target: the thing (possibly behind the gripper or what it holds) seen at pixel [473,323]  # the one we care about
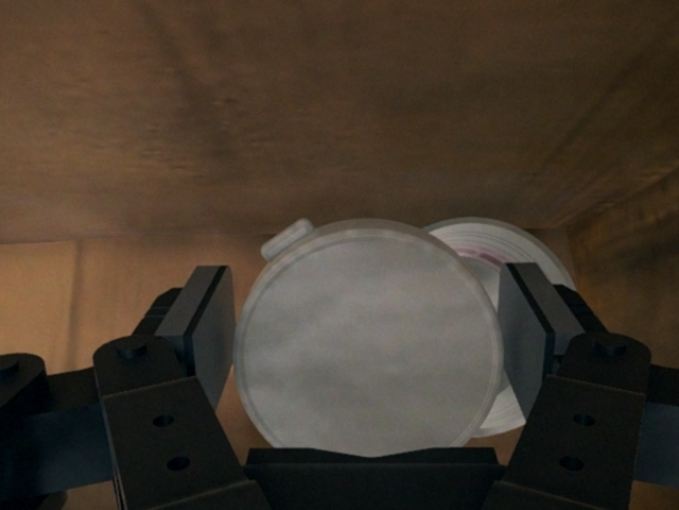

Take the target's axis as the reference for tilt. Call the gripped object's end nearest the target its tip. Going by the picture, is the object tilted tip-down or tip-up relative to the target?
tip-up

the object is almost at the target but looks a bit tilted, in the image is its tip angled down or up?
its tip is angled up.

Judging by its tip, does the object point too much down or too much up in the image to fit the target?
up

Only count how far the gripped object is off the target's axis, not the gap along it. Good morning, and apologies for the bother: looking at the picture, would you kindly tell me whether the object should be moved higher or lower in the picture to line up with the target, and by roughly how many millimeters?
Higher, by 4.6 mm

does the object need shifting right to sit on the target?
yes

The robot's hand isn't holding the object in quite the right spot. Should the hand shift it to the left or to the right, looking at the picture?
It should shift it to the right.
